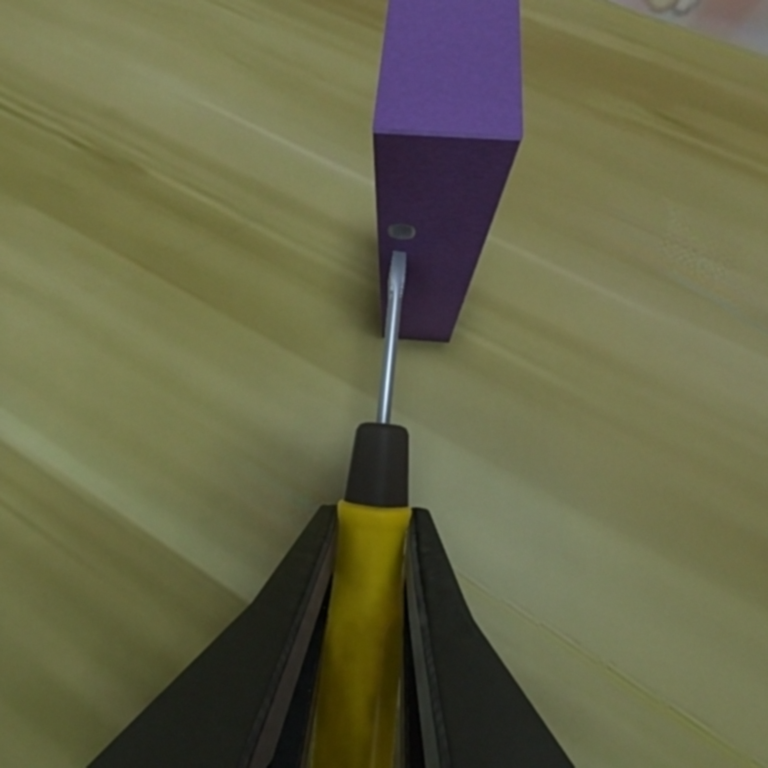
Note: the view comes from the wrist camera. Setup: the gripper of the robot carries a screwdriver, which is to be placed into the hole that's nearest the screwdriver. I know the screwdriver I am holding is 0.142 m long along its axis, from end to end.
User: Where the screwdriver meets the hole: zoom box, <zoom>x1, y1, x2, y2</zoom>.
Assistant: <zoom>310, 180, 510, 380</zoom>
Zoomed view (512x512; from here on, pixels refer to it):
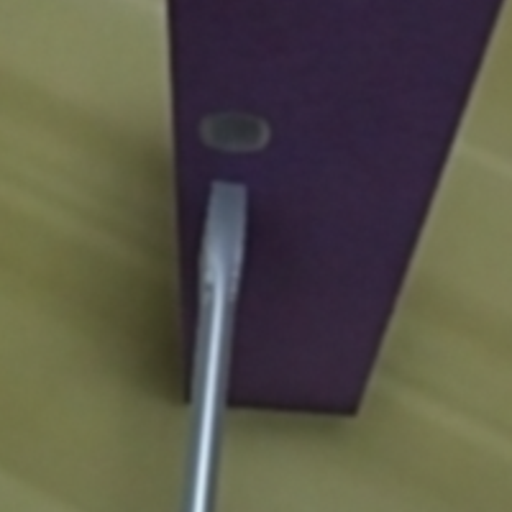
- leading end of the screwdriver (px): (229, 184)
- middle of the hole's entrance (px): (234, 132)
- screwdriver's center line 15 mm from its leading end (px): (215, 322)
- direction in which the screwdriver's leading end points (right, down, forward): [0.10, -0.98, 0.16]

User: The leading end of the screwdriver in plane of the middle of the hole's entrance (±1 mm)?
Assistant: yes
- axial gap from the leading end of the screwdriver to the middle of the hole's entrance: 1 mm
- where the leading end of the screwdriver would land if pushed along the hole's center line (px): (229, 179)
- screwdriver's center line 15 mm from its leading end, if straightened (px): (217, 313)

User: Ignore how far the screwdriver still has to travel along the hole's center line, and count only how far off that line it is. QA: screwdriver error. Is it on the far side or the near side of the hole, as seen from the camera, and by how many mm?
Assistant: Far side, 7 mm

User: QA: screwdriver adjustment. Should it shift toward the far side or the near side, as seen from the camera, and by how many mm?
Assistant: Near side, 7 mm

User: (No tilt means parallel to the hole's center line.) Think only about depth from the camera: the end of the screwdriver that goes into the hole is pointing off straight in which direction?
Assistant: Toward the camera

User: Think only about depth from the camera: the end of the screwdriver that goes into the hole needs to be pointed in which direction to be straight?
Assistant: Away from the camera

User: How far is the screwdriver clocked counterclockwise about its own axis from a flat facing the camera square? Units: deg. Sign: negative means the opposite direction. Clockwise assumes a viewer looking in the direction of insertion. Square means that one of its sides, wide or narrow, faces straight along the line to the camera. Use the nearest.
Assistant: -7.3
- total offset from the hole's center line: 7 mm
